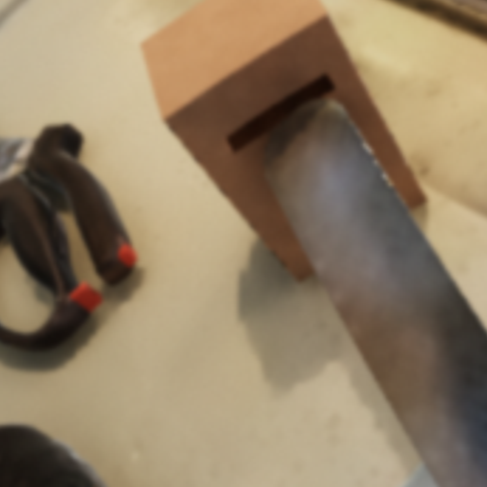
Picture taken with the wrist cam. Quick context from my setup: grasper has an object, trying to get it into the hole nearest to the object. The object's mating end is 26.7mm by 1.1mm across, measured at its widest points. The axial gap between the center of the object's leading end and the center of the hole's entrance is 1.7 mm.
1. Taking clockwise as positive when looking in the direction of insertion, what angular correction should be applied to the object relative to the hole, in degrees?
14°

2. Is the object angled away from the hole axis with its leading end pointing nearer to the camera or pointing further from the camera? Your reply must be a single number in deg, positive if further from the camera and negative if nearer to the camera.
-11

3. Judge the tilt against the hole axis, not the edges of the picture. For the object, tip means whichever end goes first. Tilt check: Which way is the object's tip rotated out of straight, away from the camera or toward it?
The tip is rotated 11° toward the camera.

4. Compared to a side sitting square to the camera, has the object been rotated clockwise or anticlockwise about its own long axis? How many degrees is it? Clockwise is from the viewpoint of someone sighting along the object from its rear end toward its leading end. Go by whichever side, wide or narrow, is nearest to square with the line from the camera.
16° anticlockwise

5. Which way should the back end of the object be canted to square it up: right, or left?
It should be canted left.

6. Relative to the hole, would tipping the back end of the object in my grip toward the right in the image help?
No

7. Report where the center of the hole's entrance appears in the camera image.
[278, 113]

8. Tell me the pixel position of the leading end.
[288, 116]

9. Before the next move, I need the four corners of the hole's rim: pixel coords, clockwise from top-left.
[220, 139], [326, 71], [336, 88], [232, 155]

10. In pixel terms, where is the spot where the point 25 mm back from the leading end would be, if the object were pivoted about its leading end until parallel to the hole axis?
[317, 172]

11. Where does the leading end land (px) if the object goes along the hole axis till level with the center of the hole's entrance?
[286, 113]
